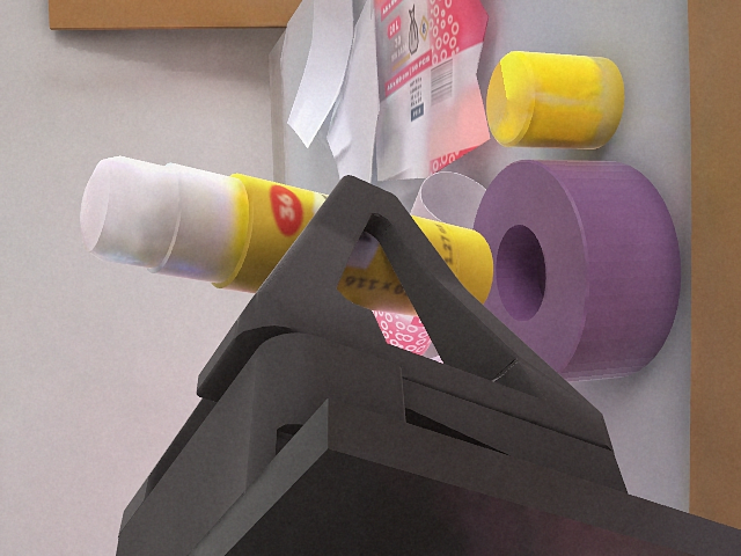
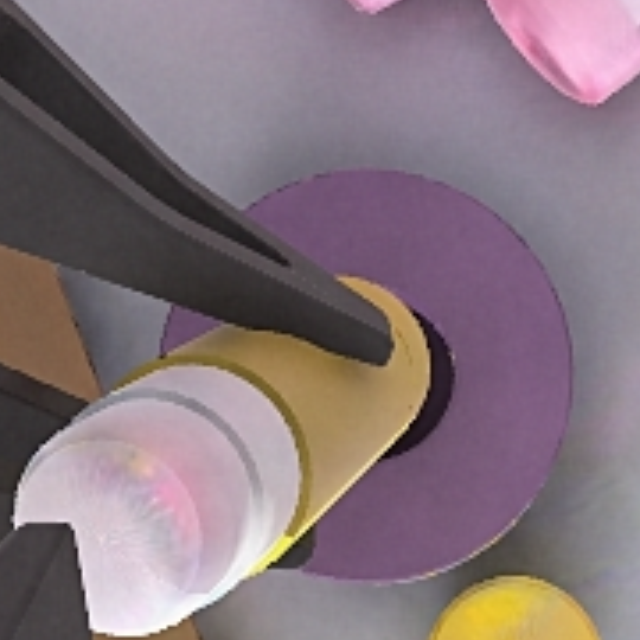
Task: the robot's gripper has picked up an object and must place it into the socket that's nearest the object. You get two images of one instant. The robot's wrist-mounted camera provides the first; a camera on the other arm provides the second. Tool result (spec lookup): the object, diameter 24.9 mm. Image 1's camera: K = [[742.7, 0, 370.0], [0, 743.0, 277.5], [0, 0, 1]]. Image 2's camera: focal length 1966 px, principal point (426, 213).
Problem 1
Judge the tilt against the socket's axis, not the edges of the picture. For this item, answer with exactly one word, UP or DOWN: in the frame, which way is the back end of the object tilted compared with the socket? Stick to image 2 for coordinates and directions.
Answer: DOWN
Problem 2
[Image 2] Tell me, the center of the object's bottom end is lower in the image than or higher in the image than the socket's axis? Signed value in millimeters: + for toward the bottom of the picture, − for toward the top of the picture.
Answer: 1
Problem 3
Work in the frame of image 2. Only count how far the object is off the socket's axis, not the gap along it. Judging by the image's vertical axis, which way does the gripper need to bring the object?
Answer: Up
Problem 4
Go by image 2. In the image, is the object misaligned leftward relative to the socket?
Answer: Yes
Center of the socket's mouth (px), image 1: (519, 273)
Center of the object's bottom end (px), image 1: (462, 275)
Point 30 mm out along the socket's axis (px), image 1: (419, 277)
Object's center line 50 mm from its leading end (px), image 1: (298, 244)
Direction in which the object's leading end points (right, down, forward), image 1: [0.81, 0.14, 0.56]
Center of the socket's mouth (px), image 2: (365, 371)
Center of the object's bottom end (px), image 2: (343, 363)
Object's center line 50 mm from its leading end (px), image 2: (243, 436)
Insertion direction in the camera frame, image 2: [0.03, 0.19, 0.98]
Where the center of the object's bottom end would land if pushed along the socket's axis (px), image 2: (352, 377)
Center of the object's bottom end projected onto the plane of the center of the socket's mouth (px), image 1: (523, 273)
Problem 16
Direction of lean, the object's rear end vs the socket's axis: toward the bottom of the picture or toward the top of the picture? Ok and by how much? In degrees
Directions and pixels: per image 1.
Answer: Up, 10°
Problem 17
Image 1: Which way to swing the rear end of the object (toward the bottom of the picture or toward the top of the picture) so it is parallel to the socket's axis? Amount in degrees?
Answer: Down, 10°
